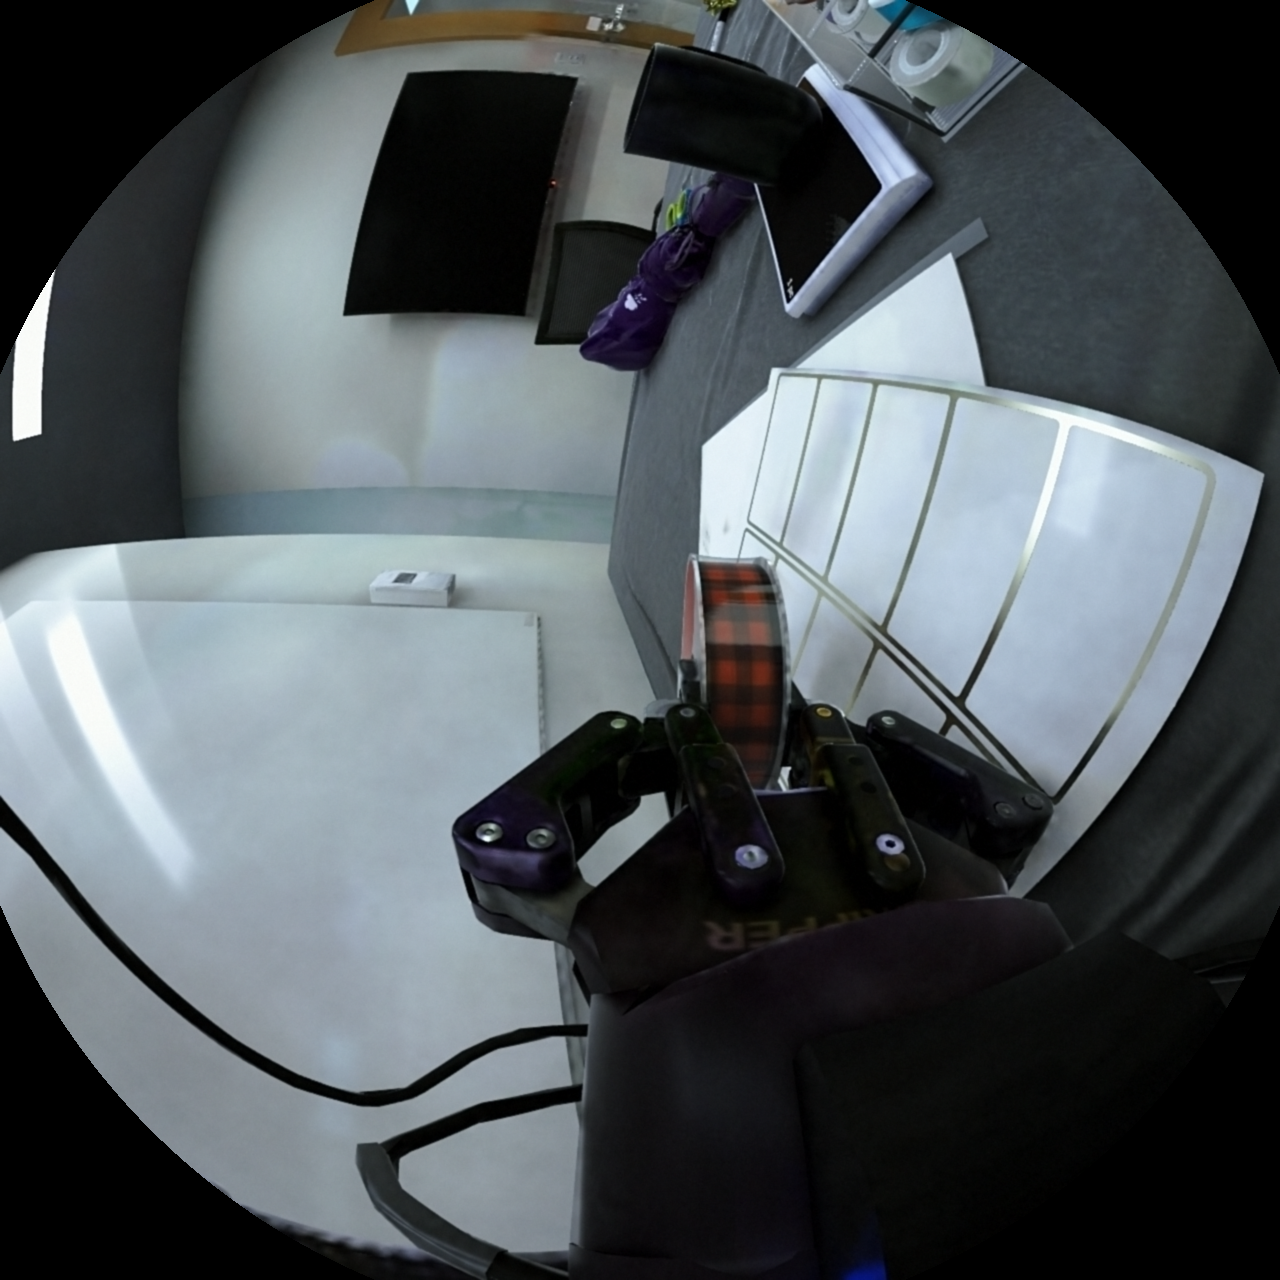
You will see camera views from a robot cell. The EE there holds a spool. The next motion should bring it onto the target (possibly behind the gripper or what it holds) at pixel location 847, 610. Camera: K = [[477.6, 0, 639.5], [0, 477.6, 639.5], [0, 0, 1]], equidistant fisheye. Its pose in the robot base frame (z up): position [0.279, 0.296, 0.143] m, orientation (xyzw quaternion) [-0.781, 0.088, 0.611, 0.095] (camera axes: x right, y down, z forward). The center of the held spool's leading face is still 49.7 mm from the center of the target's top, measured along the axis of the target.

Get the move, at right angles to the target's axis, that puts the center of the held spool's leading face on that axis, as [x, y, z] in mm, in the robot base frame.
[1.6, 32.8, 0.0]
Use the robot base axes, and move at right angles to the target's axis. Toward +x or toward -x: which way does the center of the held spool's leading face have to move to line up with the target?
+x
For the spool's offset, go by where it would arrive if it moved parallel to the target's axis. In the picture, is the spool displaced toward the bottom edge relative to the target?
Yes
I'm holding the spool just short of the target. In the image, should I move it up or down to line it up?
up
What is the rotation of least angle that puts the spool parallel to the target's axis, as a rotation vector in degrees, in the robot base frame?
[3, 15, 0]
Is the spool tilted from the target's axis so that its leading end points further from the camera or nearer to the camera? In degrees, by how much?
Nearer, 15°
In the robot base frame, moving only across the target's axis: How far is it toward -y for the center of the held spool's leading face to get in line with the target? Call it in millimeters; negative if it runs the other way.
-33
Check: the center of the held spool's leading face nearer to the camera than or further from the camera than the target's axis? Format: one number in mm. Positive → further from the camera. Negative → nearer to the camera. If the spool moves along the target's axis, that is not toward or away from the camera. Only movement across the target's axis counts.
-7
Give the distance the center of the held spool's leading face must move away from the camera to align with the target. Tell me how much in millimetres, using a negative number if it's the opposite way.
7
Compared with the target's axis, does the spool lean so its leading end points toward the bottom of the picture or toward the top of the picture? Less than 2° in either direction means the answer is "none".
none
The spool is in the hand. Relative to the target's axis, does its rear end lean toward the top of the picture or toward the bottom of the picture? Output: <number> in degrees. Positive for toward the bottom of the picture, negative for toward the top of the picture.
1
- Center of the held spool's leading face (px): [757, 682]
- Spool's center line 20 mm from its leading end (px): [707, 681]
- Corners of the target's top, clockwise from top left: [770, 367], [1265, 472], [891, 1008], [705, 652]
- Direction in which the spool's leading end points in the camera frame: [1.00, 0.03, -0.02]
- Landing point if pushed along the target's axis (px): [854, 682]
